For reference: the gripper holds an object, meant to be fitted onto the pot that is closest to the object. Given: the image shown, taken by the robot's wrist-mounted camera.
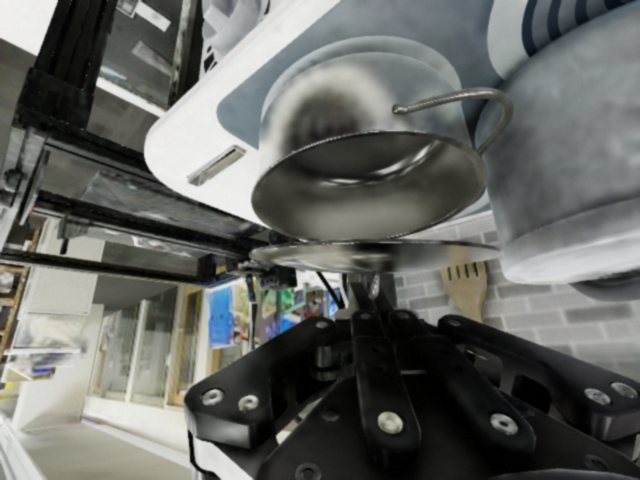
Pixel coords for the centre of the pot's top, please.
(364, 206)
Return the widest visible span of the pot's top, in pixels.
235
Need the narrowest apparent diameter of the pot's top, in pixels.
110
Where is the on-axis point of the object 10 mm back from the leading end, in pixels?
(368, 276)
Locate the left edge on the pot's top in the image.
(257, 219)
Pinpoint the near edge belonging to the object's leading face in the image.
(362, 238)
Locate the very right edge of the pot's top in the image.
(482, 192)
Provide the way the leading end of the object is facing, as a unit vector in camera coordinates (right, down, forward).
[0.01, -0.99, 0.15]
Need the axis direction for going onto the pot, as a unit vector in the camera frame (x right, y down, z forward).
[-0.04, -0.93, 0.36]
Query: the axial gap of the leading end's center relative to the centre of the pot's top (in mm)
28
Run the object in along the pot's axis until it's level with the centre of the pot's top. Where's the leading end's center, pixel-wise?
(362, 207)
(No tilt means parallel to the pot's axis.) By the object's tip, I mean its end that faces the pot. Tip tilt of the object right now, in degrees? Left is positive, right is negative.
-5°
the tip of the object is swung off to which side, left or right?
right
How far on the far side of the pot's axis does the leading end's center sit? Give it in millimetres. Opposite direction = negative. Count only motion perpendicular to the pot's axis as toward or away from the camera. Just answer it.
0
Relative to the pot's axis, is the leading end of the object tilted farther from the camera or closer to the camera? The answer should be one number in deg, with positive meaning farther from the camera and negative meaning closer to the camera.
-12
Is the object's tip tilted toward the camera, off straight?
Yes.
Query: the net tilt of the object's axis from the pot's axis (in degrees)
13
